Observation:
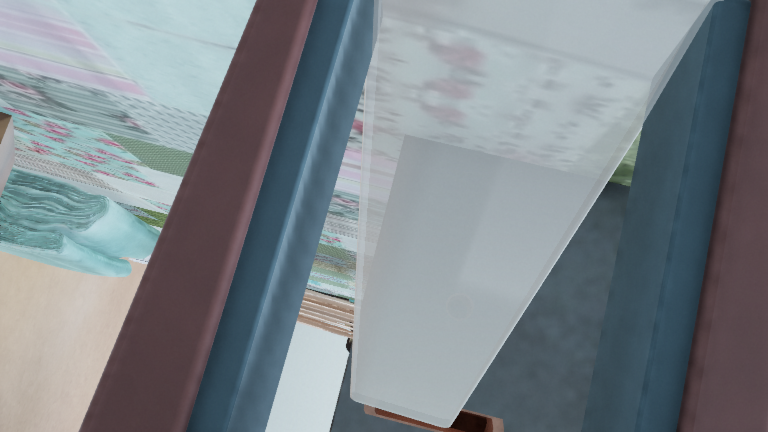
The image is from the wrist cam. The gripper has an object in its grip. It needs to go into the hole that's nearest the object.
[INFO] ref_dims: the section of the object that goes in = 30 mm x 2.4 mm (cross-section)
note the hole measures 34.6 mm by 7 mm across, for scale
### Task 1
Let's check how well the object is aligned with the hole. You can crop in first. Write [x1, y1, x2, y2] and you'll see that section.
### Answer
[260, 92, 600, 432]
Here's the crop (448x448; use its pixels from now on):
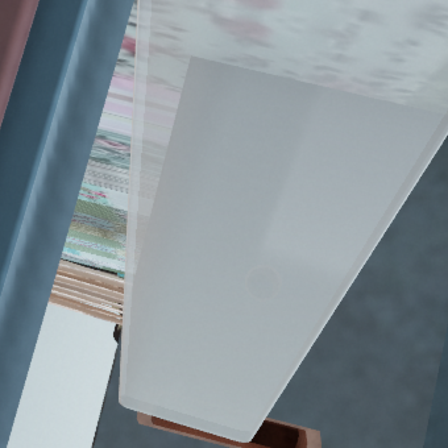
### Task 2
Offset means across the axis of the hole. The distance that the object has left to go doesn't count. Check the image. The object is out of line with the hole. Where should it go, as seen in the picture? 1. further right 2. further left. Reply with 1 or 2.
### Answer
1
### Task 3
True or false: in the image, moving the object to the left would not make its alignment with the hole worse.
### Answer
False
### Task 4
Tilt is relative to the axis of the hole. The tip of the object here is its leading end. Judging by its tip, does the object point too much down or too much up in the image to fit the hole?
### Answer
down
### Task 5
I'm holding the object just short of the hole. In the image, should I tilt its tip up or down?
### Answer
Up
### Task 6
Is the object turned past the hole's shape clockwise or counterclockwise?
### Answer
clockwise
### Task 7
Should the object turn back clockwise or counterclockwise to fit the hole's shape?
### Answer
counterclockwise
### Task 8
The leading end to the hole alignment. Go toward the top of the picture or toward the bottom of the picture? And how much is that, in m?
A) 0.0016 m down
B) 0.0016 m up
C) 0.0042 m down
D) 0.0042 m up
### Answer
A
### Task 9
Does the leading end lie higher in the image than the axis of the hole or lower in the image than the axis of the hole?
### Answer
higher
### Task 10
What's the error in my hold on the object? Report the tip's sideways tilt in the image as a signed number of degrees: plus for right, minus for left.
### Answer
-5°
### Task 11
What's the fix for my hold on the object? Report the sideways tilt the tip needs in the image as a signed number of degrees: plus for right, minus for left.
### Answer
5°
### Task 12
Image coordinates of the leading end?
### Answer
(184, 420)
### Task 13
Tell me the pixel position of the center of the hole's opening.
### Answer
(229, 427)
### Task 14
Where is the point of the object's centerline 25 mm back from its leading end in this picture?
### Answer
(193, 391)
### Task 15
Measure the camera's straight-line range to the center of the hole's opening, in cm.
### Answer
24.2 cm
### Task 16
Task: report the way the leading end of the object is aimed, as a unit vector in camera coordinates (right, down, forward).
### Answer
[-0.05, 0.44, 0.89]
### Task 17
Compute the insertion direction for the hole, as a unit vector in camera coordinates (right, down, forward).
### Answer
[0.04, 0.17, 0.98]
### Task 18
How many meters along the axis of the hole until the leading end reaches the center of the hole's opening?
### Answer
Unclear from nearly end-on: roughly 0.0000 to 0.0190 m. A look from the side would help.
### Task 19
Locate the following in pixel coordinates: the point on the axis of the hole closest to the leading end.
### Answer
(229, 428)
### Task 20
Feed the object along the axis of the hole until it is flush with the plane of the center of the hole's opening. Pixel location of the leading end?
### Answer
(184, 419)
